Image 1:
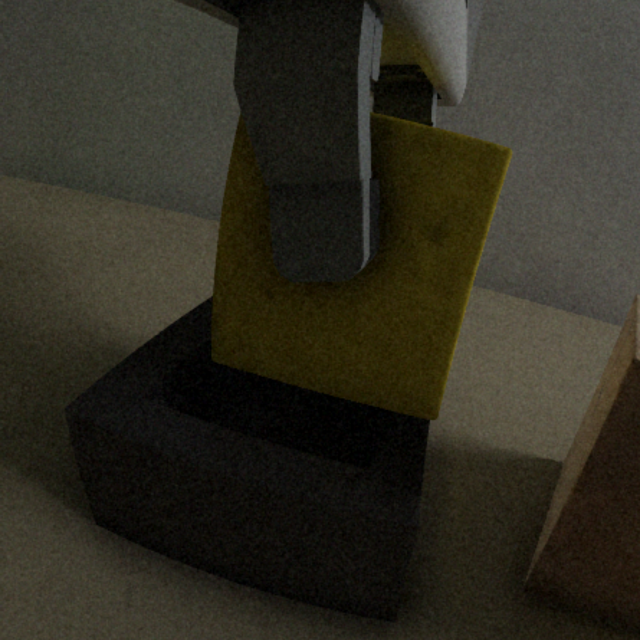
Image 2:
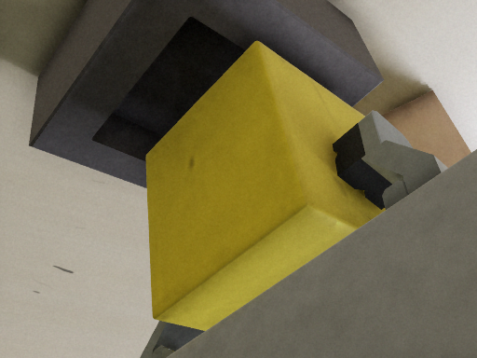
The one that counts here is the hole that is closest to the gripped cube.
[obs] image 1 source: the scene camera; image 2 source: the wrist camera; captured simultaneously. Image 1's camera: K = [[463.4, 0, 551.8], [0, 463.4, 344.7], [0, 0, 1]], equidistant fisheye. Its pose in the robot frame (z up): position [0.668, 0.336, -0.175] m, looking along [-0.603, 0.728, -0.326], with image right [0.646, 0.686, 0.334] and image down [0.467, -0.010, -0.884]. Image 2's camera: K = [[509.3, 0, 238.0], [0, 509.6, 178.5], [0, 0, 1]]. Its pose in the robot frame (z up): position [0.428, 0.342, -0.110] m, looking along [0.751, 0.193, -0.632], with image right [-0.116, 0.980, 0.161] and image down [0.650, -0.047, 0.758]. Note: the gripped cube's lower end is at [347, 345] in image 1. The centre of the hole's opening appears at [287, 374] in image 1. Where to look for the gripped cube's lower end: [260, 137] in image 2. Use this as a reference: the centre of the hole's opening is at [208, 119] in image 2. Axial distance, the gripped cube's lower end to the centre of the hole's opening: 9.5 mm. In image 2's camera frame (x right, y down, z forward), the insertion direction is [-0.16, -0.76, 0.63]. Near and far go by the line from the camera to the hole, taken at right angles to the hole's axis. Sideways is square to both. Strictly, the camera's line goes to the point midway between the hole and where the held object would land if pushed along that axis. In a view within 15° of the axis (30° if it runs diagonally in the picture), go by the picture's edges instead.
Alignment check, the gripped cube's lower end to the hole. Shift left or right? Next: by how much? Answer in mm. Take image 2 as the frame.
left, 16.8 mm

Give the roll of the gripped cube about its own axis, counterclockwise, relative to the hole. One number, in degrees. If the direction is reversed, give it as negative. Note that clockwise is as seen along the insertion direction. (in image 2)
-1

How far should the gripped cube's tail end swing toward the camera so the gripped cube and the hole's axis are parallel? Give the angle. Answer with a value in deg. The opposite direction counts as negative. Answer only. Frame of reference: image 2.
-1

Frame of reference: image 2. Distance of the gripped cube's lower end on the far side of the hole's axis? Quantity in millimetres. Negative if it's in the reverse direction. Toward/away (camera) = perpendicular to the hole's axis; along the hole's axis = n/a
5.3
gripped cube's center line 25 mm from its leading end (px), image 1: [362, 262]
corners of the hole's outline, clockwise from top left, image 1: [142, 397], [239, 312], [401, 356], [368, 468]
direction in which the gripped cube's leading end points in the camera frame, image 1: [-0.31, 0.89, 0.33]
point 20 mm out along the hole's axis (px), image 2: [216, 159]
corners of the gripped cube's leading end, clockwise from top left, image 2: [256, 37], [373, 121], [263, 208], [144, 154]
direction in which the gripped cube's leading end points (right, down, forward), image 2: [-0.15, -0.75, 0.65]
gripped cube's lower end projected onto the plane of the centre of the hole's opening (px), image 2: [255, 119]
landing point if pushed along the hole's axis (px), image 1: [343, 373]
